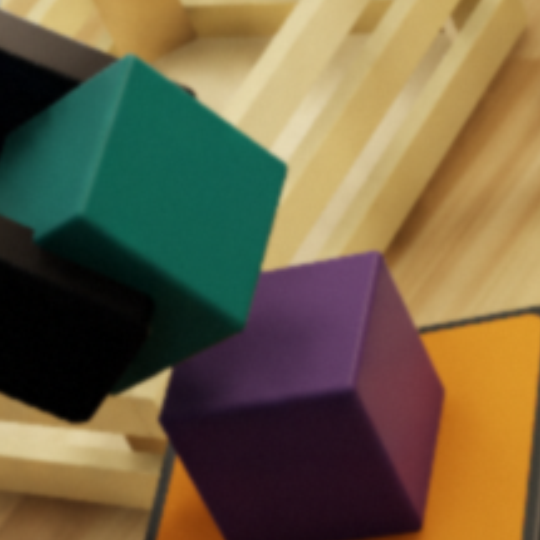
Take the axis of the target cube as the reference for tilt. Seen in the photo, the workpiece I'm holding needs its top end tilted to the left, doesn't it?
No
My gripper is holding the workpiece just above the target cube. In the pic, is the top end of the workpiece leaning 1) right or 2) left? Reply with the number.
2
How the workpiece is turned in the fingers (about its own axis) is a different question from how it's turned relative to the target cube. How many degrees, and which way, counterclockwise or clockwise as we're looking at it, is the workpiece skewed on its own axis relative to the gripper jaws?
7 degrees clockwise
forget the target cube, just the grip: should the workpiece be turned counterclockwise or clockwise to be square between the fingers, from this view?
counterclockwise
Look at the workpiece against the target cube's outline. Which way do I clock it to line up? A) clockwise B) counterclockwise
B
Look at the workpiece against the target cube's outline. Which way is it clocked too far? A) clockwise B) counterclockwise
A
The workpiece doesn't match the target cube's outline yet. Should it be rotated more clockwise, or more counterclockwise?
It should be rotated more counterclockwise.
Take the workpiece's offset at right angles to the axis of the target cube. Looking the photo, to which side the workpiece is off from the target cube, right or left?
Left
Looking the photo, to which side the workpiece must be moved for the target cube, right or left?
Right
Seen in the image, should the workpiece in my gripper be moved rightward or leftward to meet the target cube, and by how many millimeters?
Rightward, 4.4 mm
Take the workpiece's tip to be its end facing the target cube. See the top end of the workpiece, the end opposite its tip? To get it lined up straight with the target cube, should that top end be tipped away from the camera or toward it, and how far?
Toward the camera, 8 degrees.
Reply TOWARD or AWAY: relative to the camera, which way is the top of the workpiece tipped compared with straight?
AWAY
